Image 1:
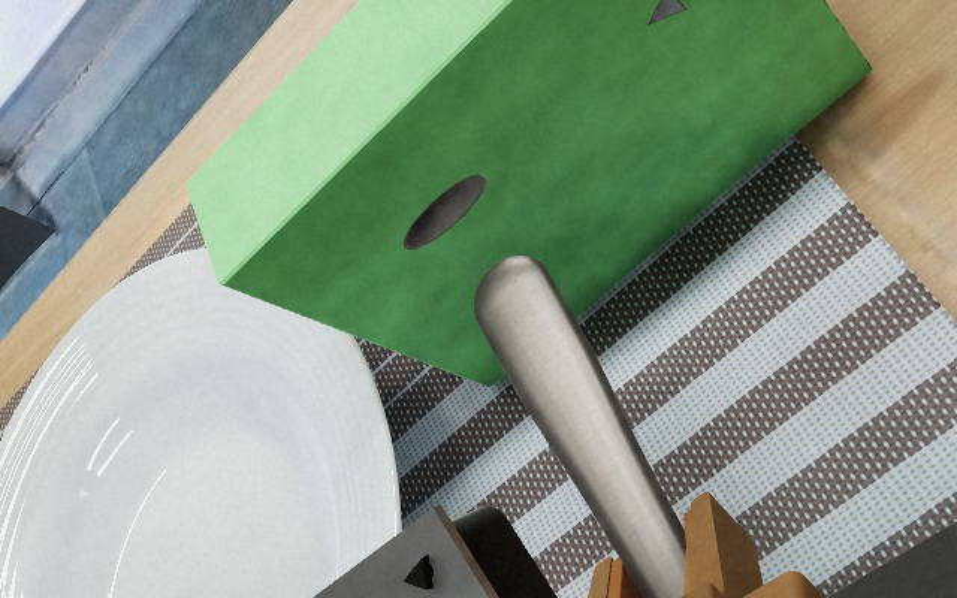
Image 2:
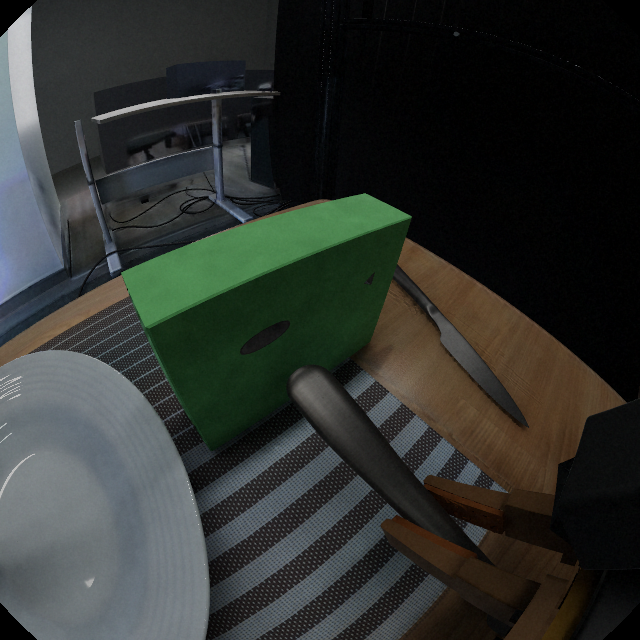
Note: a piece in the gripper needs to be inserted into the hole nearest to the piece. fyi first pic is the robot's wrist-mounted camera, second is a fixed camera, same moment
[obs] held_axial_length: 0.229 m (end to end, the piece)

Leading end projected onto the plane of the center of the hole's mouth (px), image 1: [466, 213]
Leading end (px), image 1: [495, 266]
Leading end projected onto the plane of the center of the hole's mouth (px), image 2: [271, 342]
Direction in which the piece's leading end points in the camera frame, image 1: [-0.42, -0.79, 0.45]
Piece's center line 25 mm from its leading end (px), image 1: [547, 360]
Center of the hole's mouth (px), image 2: [266, 337]
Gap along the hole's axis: 16.8 mm
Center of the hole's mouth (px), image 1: [443, 213]
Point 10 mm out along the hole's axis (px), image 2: [281, 353]
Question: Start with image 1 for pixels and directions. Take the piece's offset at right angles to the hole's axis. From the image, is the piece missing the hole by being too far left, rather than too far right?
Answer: No
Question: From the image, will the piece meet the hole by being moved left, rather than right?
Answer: Yes
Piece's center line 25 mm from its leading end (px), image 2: [339, 419]
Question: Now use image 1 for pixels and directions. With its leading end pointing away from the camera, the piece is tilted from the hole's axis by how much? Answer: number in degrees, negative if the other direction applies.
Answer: -8
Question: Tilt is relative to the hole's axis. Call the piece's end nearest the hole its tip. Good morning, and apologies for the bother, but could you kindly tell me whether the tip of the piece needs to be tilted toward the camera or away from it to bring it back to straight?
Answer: Away
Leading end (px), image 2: [297, 369]
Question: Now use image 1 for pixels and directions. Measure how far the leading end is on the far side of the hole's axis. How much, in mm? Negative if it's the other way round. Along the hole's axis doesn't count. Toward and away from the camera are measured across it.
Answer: 3.8
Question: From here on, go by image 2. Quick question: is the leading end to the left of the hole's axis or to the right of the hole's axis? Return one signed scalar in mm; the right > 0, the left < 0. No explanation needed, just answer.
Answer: 0.2
